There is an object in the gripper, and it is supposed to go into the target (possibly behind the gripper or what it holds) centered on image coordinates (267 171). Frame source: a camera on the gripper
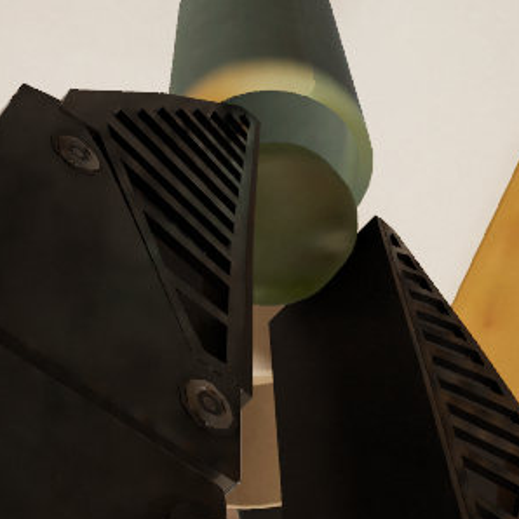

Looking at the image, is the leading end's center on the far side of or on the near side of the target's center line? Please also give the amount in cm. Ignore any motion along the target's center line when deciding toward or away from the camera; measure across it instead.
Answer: far side, 0.01 cm
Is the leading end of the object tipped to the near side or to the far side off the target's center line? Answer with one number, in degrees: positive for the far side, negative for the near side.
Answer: 14
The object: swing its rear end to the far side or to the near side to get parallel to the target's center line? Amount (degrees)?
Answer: far side, 14 degrees
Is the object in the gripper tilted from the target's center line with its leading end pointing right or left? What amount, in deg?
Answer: left, 10 degrees
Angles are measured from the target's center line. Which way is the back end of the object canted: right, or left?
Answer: It's canted right.
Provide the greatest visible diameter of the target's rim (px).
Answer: 185 px
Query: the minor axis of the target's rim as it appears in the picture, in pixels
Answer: 152 px
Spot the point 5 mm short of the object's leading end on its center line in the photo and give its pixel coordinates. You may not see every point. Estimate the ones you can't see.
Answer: x=277, y=228
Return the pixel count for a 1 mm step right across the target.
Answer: 5.6
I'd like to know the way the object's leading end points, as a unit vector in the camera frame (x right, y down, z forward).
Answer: [-0.23, -0.30, 0.93]
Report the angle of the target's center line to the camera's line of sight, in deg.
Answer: 35 degrees
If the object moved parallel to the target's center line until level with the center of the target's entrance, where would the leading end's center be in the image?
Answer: x=267, y=172
